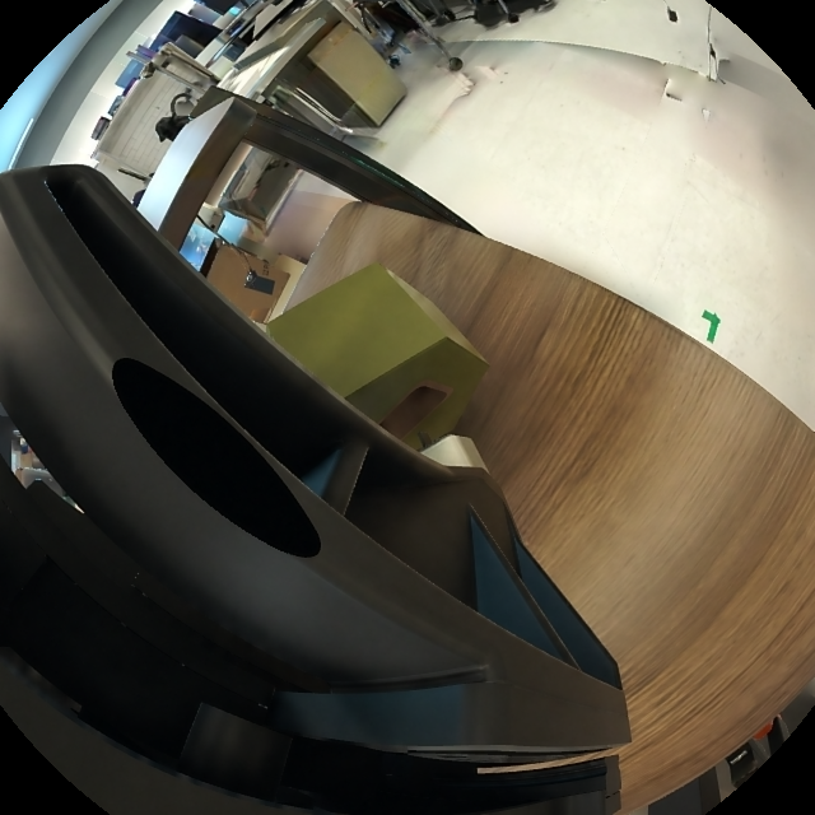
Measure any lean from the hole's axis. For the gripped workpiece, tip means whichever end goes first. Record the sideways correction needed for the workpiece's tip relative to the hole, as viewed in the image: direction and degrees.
Left, 8.8°
